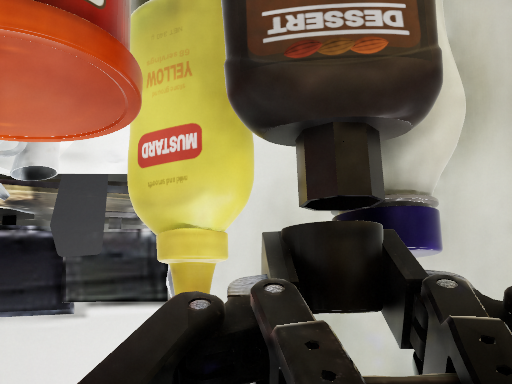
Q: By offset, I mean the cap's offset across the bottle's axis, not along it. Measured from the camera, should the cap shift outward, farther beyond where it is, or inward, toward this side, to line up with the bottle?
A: Inward
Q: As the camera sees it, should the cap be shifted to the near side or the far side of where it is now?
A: the near side
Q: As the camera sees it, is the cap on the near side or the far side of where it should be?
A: the far side
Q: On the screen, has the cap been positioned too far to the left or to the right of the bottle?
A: It has been positioned too far to the left.
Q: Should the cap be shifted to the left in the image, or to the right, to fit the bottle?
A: It should be shifted to the right.
